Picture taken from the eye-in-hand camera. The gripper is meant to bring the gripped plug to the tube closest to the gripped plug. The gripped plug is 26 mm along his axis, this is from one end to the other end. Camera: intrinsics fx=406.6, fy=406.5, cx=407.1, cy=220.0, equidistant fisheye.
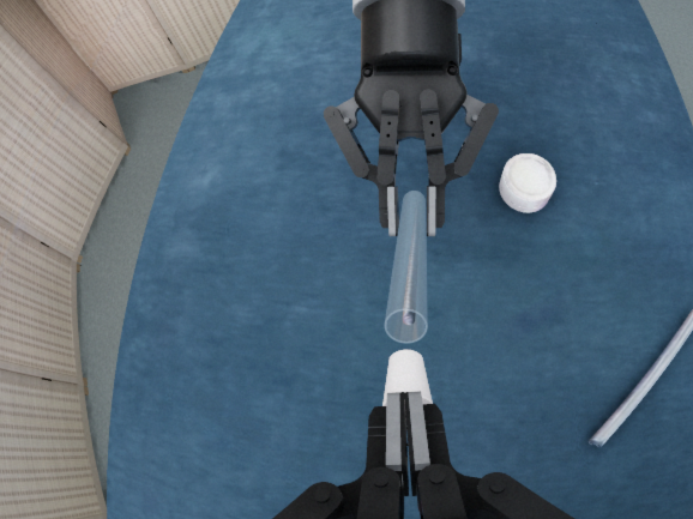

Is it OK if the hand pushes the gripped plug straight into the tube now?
No. Swing the gripped plug's rear end 4° left and 14° closer to the camera, pivoting on its leading end. Shift the gripped plug 0.8 mm left and 4.0 mm closer to the camera. Then slide it straight in.

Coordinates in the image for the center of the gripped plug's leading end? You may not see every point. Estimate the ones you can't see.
[405, 358]

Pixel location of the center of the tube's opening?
[405, 327]

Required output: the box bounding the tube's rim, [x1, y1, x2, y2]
[387, 311, 424, 342]

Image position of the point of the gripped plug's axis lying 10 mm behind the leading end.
[406, 376]

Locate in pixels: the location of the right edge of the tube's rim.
[425, 328]

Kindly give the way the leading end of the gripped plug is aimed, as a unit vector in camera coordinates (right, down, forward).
[-0.03, -0.58, 0.82]

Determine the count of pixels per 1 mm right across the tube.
2.1

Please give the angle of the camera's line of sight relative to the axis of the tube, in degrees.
36

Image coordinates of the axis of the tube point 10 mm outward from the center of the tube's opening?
[405, 339]

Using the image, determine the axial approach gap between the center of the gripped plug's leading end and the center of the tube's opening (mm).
19.2

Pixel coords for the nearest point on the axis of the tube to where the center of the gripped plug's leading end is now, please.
[404, 351]
